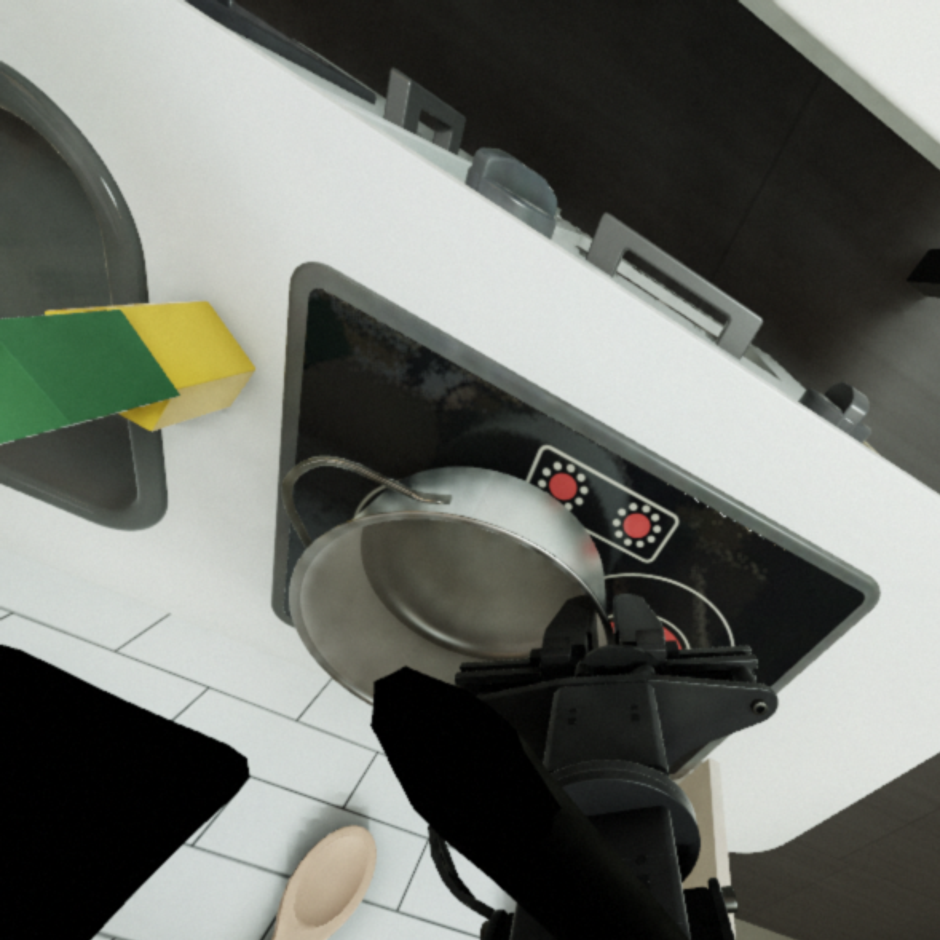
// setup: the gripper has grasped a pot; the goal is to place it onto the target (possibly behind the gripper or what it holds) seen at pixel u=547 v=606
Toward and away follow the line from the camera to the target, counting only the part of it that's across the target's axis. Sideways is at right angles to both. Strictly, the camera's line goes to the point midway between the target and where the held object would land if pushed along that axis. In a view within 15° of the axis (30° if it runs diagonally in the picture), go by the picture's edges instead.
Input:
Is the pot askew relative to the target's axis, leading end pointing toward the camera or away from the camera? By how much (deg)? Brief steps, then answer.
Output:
Leading end at (489, 570)
50 mm back along its center line: (460, 648)
If it were straight, that would be at (447, 638)
The difference has a component of 4.5 px away from the camera
At about 1.82 px/mm, that's 4.5 / 1.82 = 2.5 mm
Its tail end leans asin(2.5 / 50) = 3° that way, so its leading end points toward the camera
Answer: Toward, 3 degrees

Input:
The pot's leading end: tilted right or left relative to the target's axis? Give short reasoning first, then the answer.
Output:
Leading end at (489, 570)
50 mm back along its center line: (460, 648)
If it were straight, that would be at (447, 638)
The difference has a component of 15.3 px right
At about 2.7 px/mm, that's 15.3 / 2.7 = 5.7 mm
Its tail end leans asin(5.7 / 50) = 7° that way, so its leading end points left
Answer: Left

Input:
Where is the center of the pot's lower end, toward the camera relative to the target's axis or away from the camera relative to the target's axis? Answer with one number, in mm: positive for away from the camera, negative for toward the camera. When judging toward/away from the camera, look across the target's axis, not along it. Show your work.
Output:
Leading end at (489, 570), target at (547, 606)
Gap along the axis ≈ 13.7 mm
Pushed straight on, it lands at (498, 555)
Its miss has a component of 25.4 px toward the camera
Scale that way ≈ 1.58 px/mm
Offset = 25.4 / 1.58 = 16.1 mm
Answer: -16.1
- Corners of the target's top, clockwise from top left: (308, 281), (870, 597), (671, 777), (282, 614)
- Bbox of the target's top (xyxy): [282, 281, 870, 777]
